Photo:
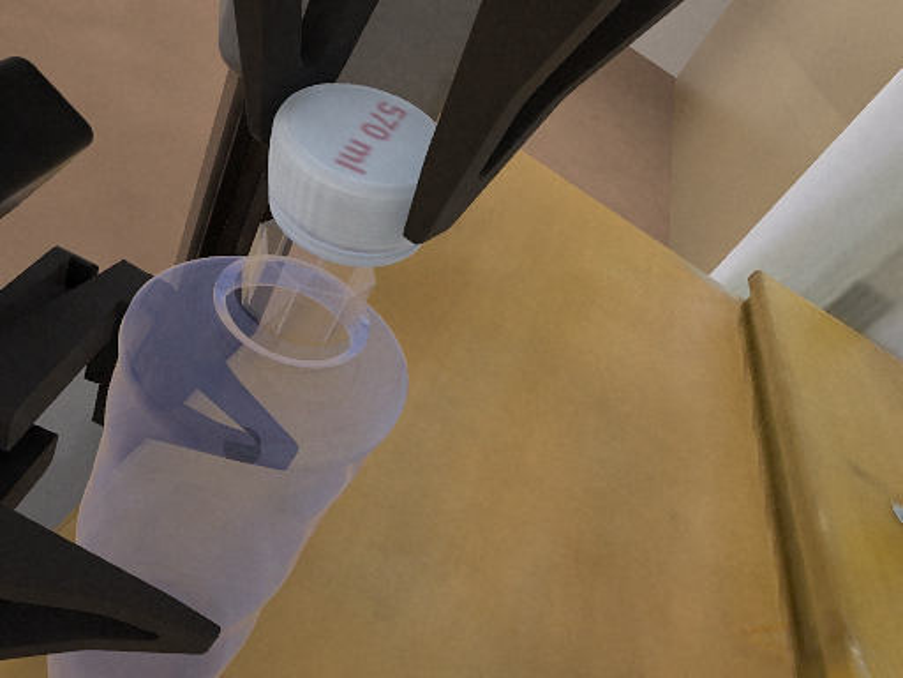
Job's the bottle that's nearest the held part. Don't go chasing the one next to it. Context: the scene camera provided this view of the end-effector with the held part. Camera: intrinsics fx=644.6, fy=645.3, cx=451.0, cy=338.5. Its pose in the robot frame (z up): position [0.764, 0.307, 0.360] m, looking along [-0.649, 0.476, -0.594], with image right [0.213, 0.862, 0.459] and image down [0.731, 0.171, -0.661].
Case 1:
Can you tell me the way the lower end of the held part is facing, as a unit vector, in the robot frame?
[-0.11, 0.21, -0.97]
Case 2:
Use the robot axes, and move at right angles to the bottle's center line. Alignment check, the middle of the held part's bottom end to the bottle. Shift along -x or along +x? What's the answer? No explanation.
-x
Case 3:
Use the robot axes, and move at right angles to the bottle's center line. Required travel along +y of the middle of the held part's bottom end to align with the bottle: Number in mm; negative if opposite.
-0.5
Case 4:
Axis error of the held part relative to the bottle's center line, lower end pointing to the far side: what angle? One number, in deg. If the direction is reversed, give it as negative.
+10.2
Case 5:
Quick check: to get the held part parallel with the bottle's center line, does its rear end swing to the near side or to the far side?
Far side
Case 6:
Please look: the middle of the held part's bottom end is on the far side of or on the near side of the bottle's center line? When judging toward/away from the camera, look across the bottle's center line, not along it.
Near side
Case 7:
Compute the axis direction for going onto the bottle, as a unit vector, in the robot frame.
[0.00, 0.00, -1.00]
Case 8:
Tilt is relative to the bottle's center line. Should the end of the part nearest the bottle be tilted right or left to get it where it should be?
left
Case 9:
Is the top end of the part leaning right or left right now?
Left
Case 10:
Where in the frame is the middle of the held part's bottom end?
(350, 209)
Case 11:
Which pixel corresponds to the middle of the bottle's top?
(319, 253)
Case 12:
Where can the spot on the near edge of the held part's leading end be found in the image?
(329, 263)
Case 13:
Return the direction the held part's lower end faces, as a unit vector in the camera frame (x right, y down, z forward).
[-0.29, 0.60, 0.75]
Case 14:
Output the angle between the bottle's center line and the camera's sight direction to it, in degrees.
54.3
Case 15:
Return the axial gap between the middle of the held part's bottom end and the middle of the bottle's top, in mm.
16.2
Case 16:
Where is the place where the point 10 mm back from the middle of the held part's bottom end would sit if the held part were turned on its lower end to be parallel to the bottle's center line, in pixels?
(369, 169)
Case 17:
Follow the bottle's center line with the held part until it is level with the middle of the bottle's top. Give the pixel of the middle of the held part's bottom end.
(323, 268)
